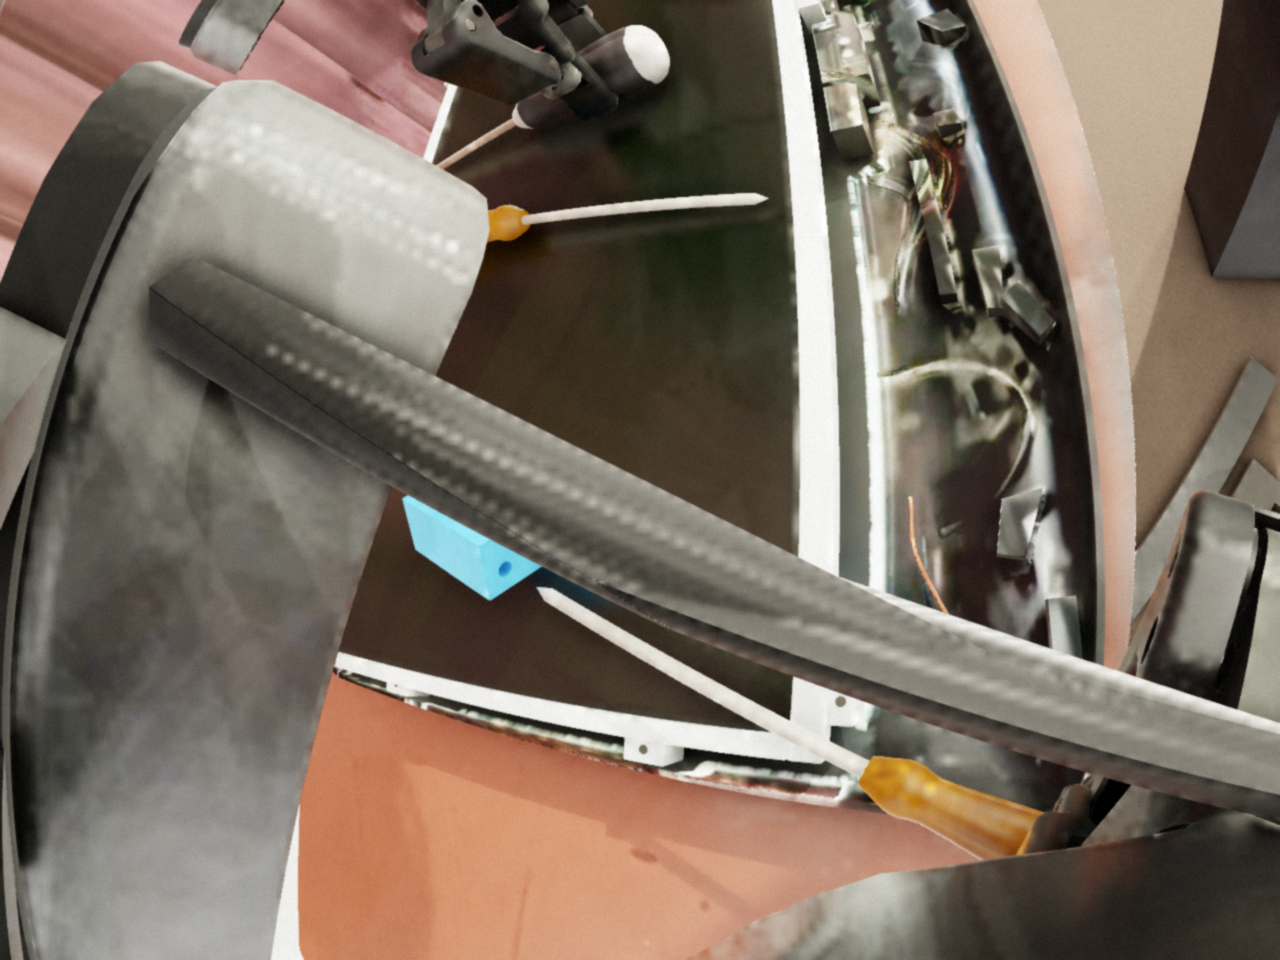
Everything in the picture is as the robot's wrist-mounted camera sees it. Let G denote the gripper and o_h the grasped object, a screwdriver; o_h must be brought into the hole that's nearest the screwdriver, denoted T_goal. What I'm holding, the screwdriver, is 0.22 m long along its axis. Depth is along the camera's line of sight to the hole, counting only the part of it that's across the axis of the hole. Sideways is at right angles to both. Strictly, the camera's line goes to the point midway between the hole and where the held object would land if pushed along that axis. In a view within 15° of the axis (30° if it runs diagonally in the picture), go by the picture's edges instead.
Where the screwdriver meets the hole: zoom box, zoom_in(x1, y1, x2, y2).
zoom_in(490, 540, 600, 650)
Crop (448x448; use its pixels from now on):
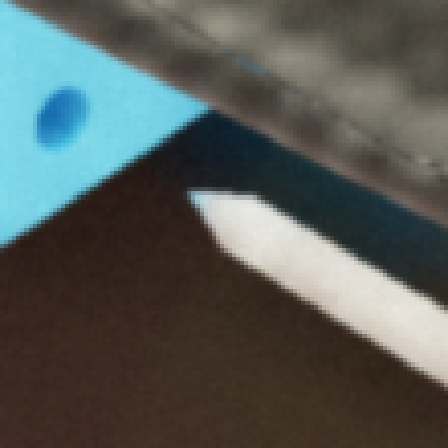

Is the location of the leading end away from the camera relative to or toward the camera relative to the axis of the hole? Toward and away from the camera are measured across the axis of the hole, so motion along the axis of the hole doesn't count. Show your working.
Leading end at (188, 191), hole at (62, 119)
Gap along the axis ≈ 9.7 mm
Pushed straight in, it lands at (109, 144)
Its miss has a component of 53.7 px away from the camera
Scale that way ≈ 7.91 px/mm
Offset = 53.7 / 7.91 = 6.8 mm
Final answer: away
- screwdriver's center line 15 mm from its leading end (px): (315, 269)
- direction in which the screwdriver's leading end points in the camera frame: [-0.76, -0.30, 0.57]
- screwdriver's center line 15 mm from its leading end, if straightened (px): (318, 268)
